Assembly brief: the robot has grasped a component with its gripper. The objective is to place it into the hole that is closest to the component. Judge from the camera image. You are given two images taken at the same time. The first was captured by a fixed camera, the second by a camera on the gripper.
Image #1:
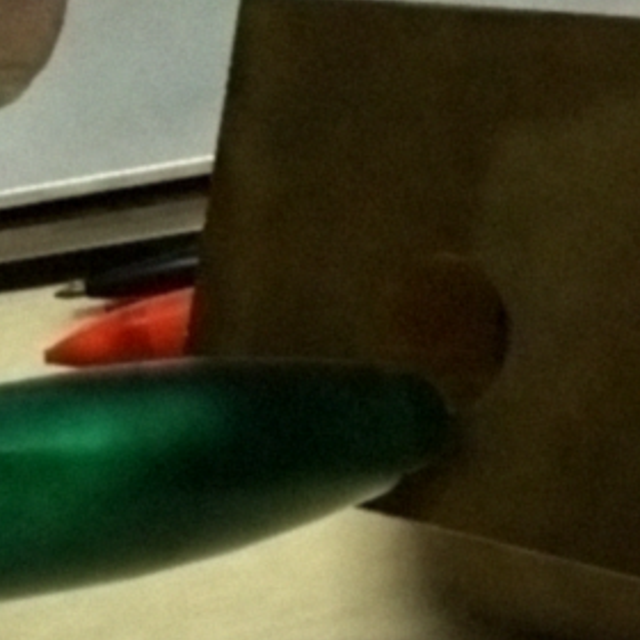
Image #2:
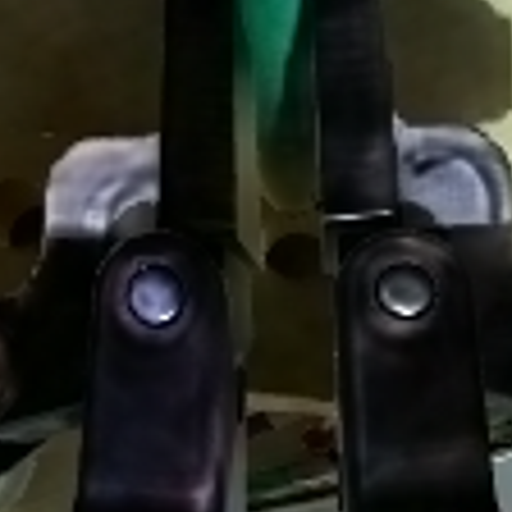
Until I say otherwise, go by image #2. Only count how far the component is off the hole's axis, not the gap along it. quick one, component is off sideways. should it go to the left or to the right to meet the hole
to the right
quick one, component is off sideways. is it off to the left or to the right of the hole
to the left
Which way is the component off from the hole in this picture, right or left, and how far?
Left, 0.7 mm
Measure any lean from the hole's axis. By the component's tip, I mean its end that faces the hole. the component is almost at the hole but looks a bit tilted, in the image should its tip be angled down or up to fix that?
its tip should be angled up.
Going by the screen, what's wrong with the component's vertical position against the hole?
It's high
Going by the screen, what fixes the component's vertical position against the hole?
Bring it lower
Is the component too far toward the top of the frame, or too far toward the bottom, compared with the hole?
Too far toward the top
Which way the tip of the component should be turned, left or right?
It should be turned to the left.
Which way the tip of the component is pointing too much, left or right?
It points too much to the right.
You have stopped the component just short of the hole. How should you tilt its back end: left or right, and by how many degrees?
Right, 1.6°
